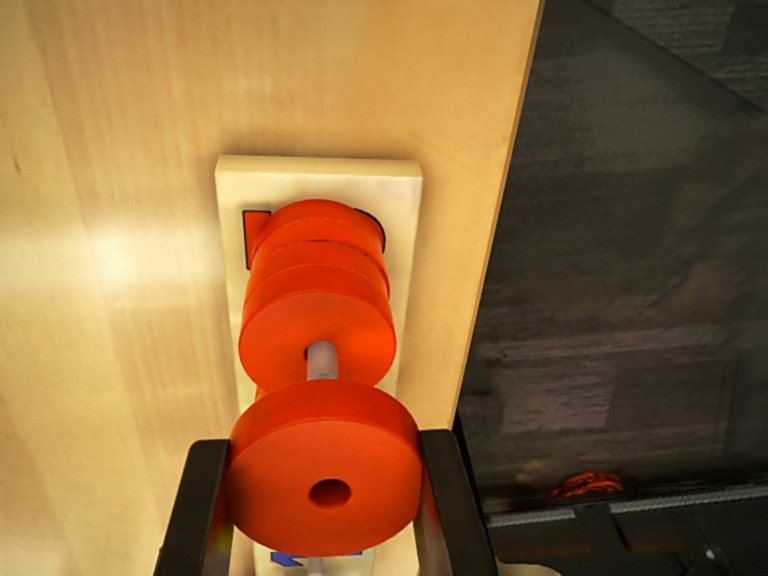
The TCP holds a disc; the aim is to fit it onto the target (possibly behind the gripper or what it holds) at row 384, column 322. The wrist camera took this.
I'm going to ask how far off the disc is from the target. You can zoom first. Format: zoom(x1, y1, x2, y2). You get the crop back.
zoom(180, 256, 500, 576)
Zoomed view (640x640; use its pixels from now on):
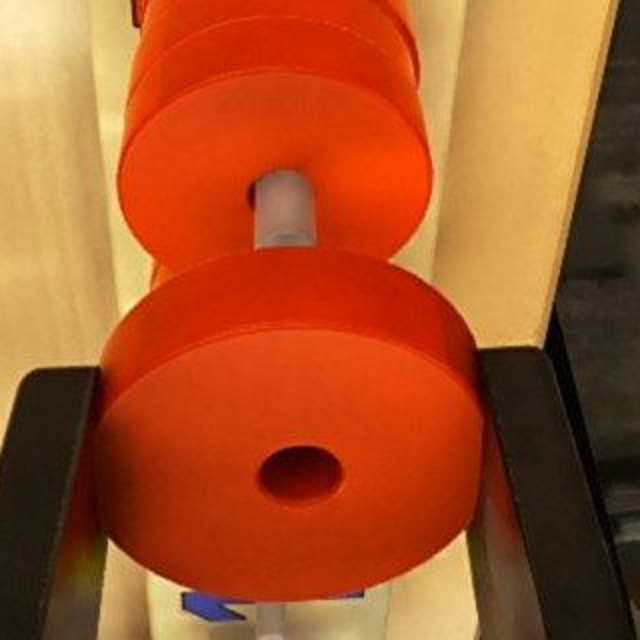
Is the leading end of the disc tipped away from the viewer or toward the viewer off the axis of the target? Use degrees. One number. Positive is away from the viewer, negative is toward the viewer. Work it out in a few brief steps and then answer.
If it were straight, the disc would be seen about 52° from end-on
It's seen about 47° from end-on
Its tail end leans 52 - 47 = 5° toward the viewer, so its leading end points away from the viewer
Answer: 5
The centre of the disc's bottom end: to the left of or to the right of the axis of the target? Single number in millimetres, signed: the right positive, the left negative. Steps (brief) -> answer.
Leading end at (291, 390), target at (285, 256)
Gap along the axis ≈ 19.7 mm
Pushed straight on, it lands at (288, 243)
Its miss has a component of 2.7 px to the right
Scale that way ≈ 9.14 px/mm
Offset = 2.7 / 9.14 = 0.3 mm
Answer: 0.3
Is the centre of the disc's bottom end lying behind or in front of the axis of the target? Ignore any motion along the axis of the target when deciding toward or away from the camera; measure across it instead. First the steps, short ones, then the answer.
Leading end at (291, 390), target at (285, 256)
Gap along the axis ≈ 19.7 mm
Pushed straight on, it lands at (288, 243)
Its miss has a component of 13.2 px toward the viewer
Scale that way ≈ 6.41 px/mm
Offset = 13.2 / 6.41 = 2.1 mm
Answer: In front
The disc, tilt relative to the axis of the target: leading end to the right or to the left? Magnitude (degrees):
1° right
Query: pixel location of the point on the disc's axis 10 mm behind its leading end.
(292, 474)
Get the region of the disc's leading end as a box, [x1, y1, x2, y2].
[95, 242, 481, 516]
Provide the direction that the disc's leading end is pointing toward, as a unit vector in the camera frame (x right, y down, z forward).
[-0.09, -0.52, 0.85]
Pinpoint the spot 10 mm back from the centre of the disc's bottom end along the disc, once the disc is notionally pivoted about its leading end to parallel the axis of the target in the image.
(294, 481)
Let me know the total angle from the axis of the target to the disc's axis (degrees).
6
